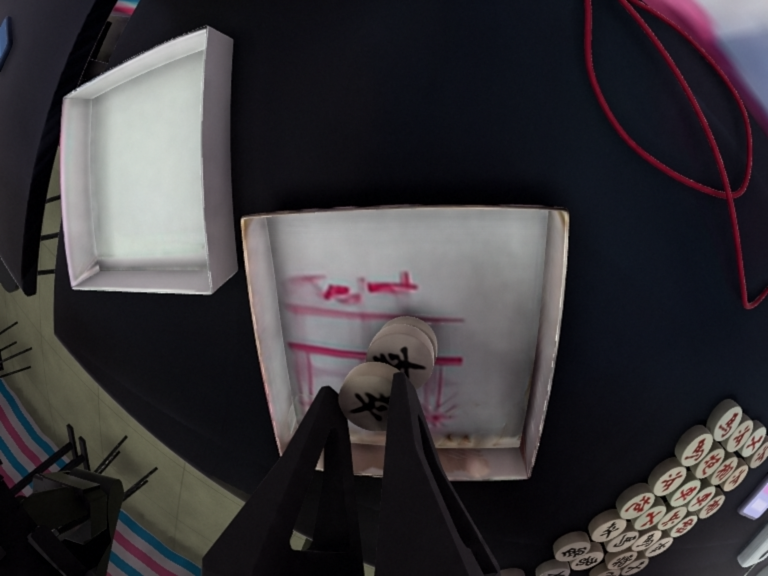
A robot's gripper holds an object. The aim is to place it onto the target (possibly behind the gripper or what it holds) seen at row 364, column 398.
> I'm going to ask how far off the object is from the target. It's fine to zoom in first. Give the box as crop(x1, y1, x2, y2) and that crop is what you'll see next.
crop(300, 280, 470, 450)
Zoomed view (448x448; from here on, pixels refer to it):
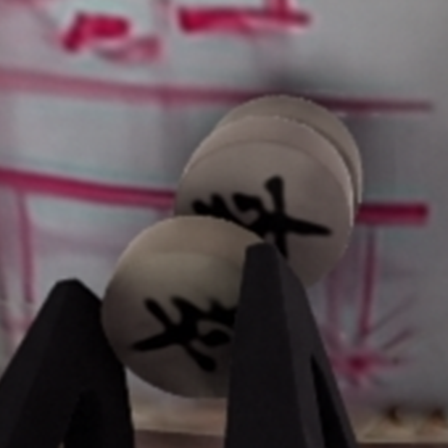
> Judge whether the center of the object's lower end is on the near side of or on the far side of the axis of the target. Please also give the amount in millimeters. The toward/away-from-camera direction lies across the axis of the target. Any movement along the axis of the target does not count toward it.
Far side, 12 mm
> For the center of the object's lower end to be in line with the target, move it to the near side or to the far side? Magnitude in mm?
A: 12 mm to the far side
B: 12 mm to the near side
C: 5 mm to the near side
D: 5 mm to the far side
B
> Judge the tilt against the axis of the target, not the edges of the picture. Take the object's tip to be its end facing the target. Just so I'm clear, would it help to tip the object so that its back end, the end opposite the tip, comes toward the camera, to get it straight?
Yes
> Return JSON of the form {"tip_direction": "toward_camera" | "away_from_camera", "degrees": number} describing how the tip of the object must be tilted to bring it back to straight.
{"tip_direction": "away_from_camera", "degrees": 3}
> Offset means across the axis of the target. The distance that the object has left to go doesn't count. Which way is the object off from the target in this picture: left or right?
left
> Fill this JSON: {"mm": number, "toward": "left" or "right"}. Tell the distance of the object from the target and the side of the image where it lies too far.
{"mm": 5, "toward": "left"}
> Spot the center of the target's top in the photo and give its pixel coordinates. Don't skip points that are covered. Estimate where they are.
[260, 223]
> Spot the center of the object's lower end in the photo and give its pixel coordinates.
[204, 290]
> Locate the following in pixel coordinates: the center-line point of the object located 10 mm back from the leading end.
[191, 329]
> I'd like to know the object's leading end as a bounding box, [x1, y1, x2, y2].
[118, 213, 292, 359]
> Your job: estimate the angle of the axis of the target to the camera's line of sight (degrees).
28°
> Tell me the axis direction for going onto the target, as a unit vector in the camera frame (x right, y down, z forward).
[0.15, -0.25, 0.96]
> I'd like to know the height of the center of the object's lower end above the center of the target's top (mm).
3 mm
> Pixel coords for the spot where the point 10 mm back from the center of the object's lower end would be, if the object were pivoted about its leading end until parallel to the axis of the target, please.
[192, 326]
